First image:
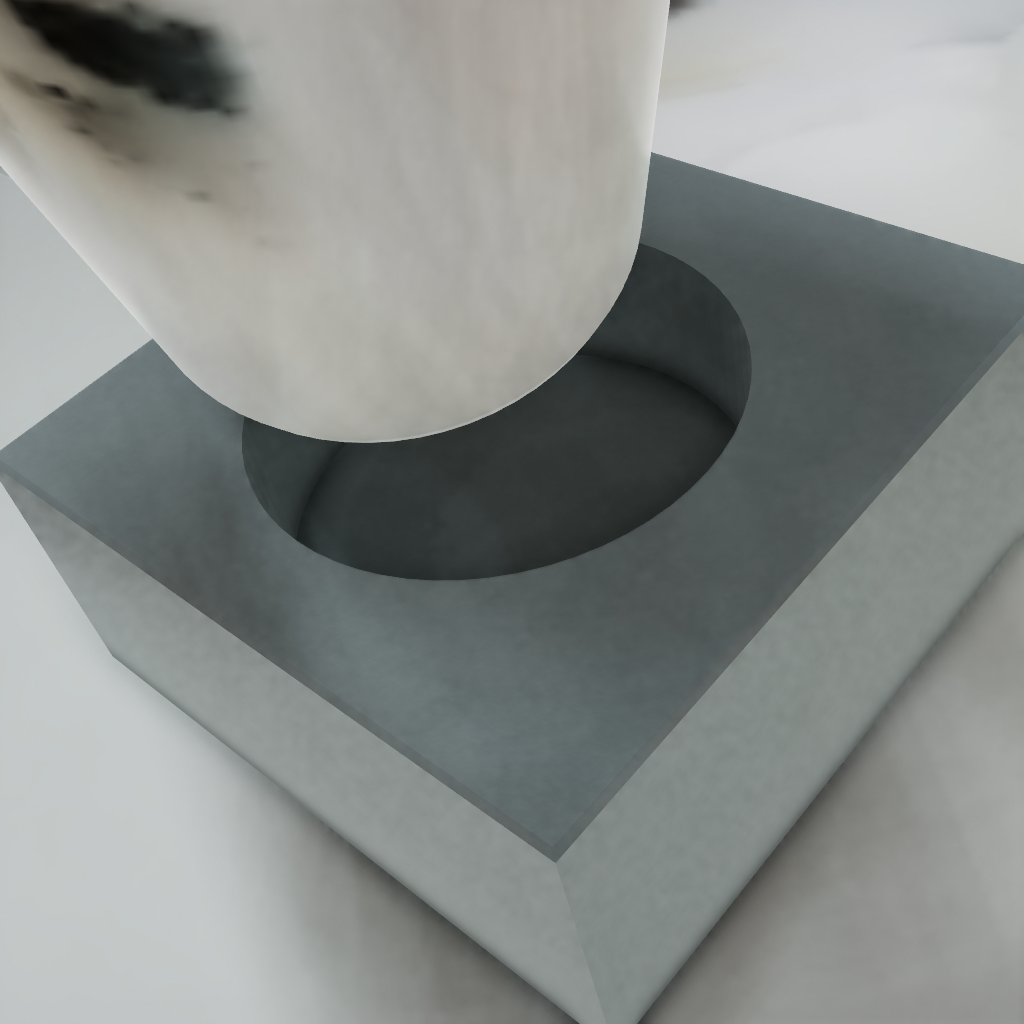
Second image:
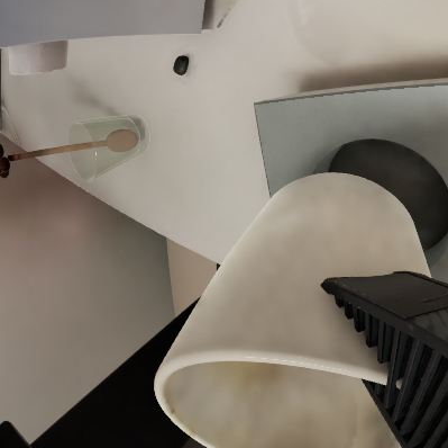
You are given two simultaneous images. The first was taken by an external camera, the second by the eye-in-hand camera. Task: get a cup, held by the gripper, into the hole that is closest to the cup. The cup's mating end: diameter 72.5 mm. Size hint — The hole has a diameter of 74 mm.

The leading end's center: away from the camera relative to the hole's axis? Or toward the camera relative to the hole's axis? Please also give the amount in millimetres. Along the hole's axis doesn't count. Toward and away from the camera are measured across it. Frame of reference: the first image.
away, 8.1 mm
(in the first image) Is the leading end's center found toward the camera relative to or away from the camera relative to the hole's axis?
away
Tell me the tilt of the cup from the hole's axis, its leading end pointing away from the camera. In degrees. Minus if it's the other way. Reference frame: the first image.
+17
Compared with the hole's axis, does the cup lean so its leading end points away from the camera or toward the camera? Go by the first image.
away
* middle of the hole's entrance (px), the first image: (490, 383)
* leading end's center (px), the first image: (393, 240)
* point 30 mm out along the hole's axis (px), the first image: (445, 208)
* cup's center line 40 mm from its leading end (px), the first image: (323, 13)
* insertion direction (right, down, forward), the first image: [0.18, 0.68, 0.71]
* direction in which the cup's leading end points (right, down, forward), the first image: [0.11, 0.45, 0.89]
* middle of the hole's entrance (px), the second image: (376, 216)
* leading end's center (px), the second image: (337, 238)
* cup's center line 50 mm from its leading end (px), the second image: (322, 328)
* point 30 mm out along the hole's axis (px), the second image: (355, 245)
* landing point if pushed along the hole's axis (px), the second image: (354, 218)
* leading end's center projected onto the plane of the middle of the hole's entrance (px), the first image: (429, 364)
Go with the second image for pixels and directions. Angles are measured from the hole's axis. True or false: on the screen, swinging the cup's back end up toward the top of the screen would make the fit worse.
False
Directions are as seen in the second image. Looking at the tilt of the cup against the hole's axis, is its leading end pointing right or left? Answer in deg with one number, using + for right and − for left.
-15
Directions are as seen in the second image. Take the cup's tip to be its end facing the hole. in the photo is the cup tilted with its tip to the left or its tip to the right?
left
